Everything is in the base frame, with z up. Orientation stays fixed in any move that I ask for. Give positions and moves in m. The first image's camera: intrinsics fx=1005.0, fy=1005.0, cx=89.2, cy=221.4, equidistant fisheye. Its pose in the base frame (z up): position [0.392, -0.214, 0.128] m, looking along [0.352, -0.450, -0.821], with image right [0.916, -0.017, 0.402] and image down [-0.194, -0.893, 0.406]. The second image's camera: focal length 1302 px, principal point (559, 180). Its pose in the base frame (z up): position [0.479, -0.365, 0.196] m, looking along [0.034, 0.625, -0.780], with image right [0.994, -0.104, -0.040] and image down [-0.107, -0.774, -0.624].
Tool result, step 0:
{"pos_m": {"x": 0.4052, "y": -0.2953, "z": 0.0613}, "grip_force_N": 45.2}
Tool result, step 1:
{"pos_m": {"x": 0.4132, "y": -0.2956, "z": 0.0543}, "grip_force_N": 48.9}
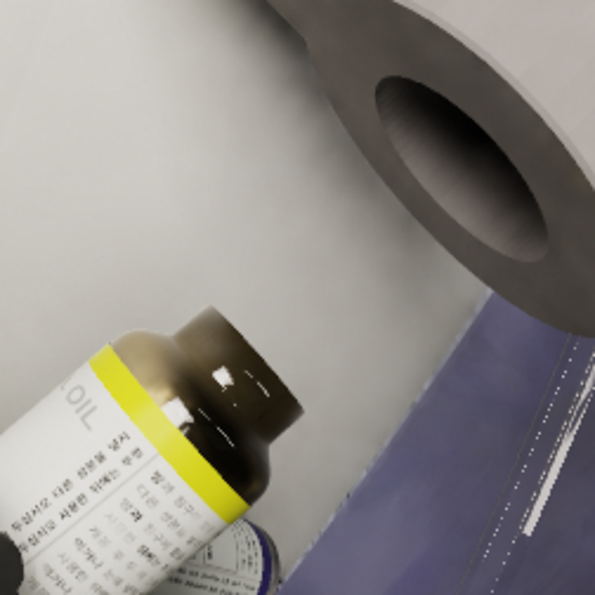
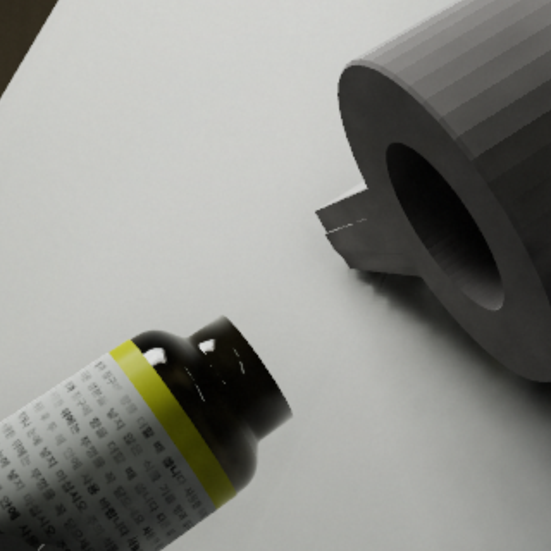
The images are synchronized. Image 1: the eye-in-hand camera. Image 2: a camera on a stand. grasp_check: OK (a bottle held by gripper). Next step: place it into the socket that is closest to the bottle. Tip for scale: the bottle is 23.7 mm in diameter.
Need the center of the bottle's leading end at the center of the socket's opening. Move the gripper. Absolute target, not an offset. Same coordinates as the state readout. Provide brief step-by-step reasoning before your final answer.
Now at {"x": 0.4132, "y": -0.2956, "z": 0.0543}
Move by {"x": 0.0250, "y": 0.0180, "z": 0.0013}
x: 0.4132 + 0.0250 = 0.4382
y: -0.2956 + 0.0180 = -0.2776
z: 0.0543 + 0.0013 = 0.0556
Answer: {"x": 0.4382, "y": -0.2776, "z": 0.0556}
